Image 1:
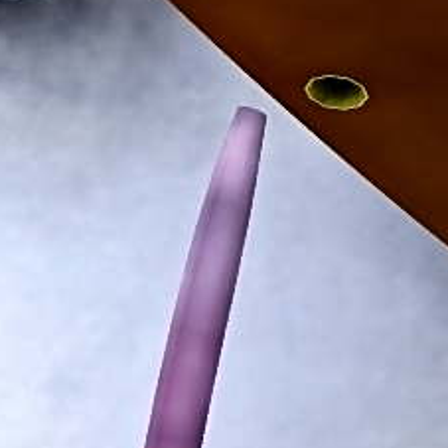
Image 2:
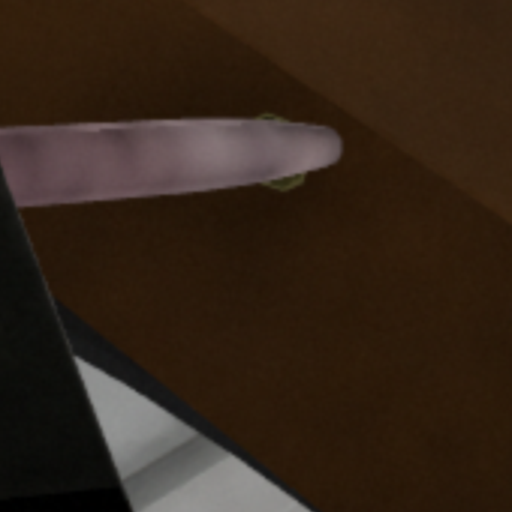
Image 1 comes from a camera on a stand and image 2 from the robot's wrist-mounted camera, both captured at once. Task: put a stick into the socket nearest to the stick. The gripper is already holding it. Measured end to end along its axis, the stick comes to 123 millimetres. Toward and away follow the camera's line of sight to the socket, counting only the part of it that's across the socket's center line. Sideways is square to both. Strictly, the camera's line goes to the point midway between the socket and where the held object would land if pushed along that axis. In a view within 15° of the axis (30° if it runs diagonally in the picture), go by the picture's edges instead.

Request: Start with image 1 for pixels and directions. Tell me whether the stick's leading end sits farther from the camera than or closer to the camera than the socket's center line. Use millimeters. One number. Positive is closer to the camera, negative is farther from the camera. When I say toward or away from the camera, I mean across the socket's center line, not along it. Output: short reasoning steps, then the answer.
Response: Image 1: leading end at (252, 112), socket at (336, 92)
Image 2: leading end at (325, 146), socket at (274, 152)
Let g be the gap along the axis, d the offset away from image 1's camera, and s the offset to the right in image 1
s ≈ -6.9 mm
In image 1 it looks 2.7 mm out along the axis: 0.85 g + 0.52 d + 0.02 s = 2.7
In image 2 it looks 1.1 mm across the axis (down is positive): -1.0 d - 0.09 s = 1.1
Solving: g = 3.6 mm, d = -0.5 mm
=> +0.5
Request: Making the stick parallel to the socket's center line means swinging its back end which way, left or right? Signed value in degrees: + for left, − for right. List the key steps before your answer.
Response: Leading end at (252, 112)
20 mm back along its center line: (193, 345)
If it were straight, that would be at (219, 341)
The difference has a component of 28.9 px left
At about 13.03 px/mm, that's 28.9 / 13.03 = 2.2 mm
Its back end leans asin(2.2 / 20) = 6° that way, so its leading end points right
=> -6
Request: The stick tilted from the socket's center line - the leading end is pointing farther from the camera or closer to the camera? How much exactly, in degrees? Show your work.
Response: If it were straight, the stick would be seen about 61° from end-on
It's seen about 74° from end-on
Its back end leans 74 - 61 = 13° farther from the camera, so its leading end points closer to the camera
=> closer, 13°
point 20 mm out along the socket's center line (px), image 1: (314, 312)
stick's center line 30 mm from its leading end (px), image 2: (26, 166)
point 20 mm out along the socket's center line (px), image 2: (91, 246)
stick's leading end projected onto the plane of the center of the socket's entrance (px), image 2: (355, 130)
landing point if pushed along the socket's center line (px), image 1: (258, 76)
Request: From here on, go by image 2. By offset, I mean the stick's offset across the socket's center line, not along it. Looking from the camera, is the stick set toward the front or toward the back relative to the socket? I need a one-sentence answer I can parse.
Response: It is set toward the front.
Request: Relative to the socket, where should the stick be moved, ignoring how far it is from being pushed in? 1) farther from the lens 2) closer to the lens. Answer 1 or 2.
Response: 1
